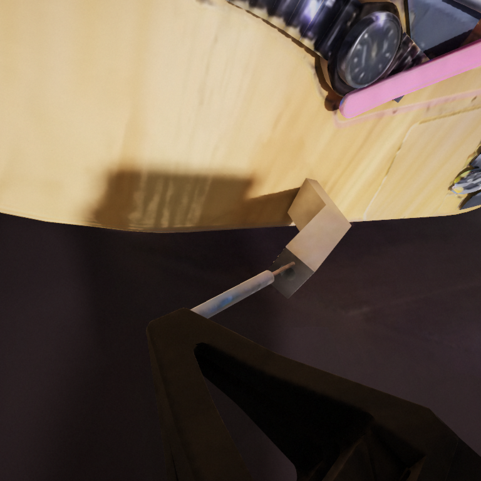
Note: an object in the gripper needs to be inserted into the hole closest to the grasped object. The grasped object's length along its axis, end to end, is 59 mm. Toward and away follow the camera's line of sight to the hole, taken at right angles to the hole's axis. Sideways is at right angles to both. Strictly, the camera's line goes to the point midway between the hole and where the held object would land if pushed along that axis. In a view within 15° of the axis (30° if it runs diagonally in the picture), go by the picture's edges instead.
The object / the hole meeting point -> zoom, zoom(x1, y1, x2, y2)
zoom(240, 210, 360, 330)
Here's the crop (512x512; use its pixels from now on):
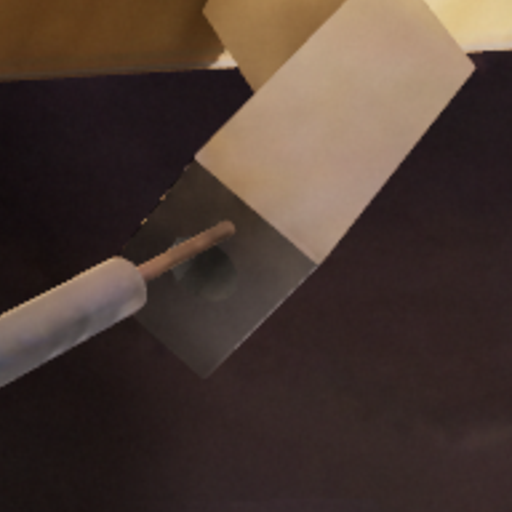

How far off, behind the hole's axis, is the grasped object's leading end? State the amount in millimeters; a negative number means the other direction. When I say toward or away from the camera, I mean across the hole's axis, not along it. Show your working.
Leading end at (228, 227), hole at (202, 268)
Gap along the axis ≈ 1.4 mm
Pushed straight in, it lands at (235, 220)
Its miss has a component of 58.6 px toward the viewer
Scale that way ≈ 6.74 px/mm
Offset = 58.6 / 6.74 = 8.7 mm
Final answer: -8.7

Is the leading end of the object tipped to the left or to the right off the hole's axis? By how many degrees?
15° right

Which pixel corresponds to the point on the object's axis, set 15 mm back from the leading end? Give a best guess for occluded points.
(121, 285)

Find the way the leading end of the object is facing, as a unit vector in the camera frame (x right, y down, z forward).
[0.75, -0.32, 0.58]

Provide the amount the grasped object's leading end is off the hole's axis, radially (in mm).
8.7
